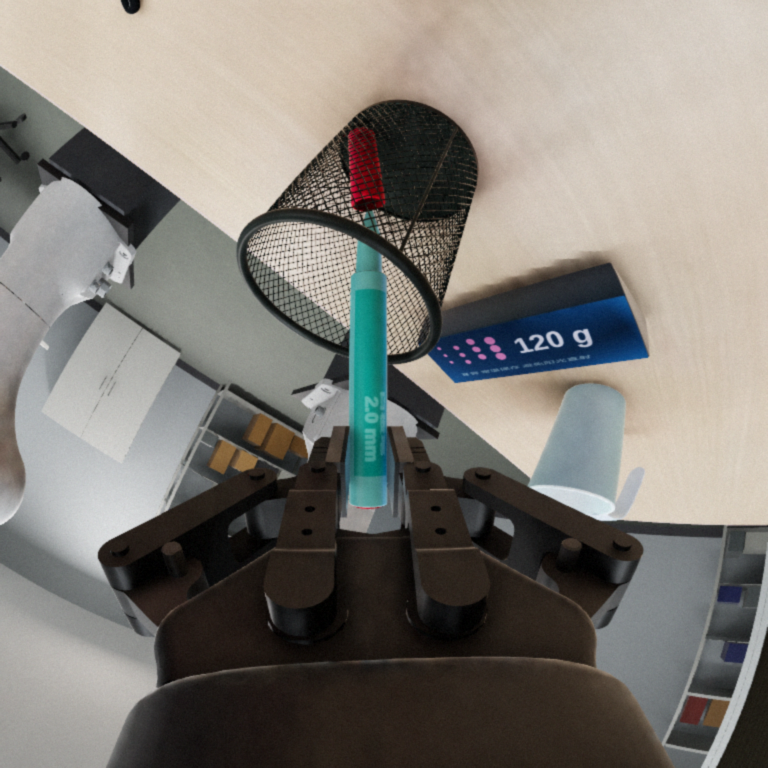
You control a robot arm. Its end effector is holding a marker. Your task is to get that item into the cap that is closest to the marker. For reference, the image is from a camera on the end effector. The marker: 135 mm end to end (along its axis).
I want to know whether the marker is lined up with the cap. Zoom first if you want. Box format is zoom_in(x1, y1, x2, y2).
zoom_in(320, 190, 420, 290)
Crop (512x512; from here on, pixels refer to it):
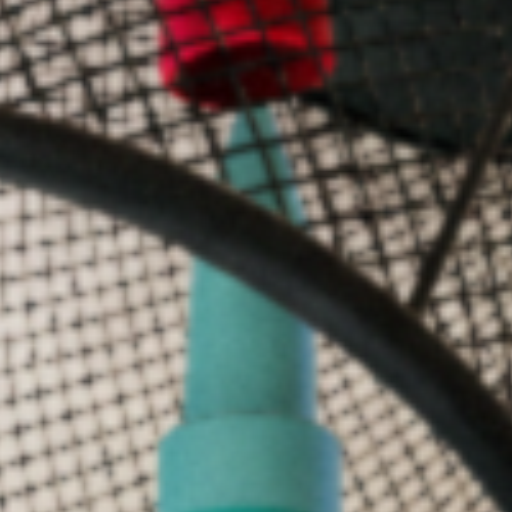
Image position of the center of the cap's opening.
(247, 74)
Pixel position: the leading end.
(255, 106)
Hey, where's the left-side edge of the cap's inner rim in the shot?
(173, 82)
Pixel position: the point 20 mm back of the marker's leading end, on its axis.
(252, 291)
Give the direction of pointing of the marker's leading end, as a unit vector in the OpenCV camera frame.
[0.00, -0.99, 0.10]
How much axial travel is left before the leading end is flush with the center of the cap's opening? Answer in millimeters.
3 mm
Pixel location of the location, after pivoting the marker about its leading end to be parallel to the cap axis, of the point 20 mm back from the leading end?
(274, 300)
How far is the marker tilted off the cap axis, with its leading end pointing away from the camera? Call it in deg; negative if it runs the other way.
6.8
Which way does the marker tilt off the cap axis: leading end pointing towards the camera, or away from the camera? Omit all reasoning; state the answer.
Away
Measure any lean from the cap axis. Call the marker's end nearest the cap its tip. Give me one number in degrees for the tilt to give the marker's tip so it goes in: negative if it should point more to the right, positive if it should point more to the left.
+5.5°
